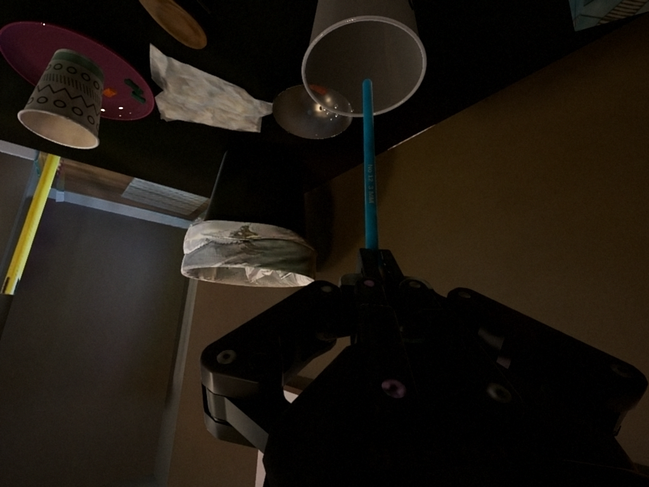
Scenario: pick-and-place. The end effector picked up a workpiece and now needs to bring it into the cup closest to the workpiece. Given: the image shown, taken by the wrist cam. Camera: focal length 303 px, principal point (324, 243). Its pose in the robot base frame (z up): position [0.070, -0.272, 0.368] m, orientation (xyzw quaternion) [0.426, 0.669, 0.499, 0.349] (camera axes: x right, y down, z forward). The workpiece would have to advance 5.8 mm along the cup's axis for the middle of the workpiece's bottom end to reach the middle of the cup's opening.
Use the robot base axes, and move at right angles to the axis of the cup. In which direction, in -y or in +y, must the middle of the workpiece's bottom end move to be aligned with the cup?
-y
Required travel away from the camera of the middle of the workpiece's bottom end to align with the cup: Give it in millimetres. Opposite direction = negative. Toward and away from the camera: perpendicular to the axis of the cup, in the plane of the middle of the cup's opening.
0.1
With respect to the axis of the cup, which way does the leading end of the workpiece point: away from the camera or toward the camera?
Away
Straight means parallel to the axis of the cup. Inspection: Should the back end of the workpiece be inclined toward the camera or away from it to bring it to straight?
The back end should be inclined 12° away from the camera.
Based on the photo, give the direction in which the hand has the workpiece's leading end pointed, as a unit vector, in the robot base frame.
[0.19, 0.09, -0.98]
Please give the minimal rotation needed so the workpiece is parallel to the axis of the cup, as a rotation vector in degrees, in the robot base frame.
[-5, 11, 0]
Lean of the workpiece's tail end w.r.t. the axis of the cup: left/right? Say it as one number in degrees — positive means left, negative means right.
-1
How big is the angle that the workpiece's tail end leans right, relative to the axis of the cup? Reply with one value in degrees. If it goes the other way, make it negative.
1
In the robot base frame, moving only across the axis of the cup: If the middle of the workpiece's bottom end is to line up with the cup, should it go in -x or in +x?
+x
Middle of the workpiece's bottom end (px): (367, 82)
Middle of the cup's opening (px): (362, 77)
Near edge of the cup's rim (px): (362, 20)
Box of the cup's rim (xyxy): [304, 21, 423, 115]
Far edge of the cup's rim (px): (362, 115)
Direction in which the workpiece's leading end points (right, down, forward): [0.05, -0.89, 0.46]
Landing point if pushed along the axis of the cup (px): (367, 76)
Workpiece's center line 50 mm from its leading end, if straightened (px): (366, 137)
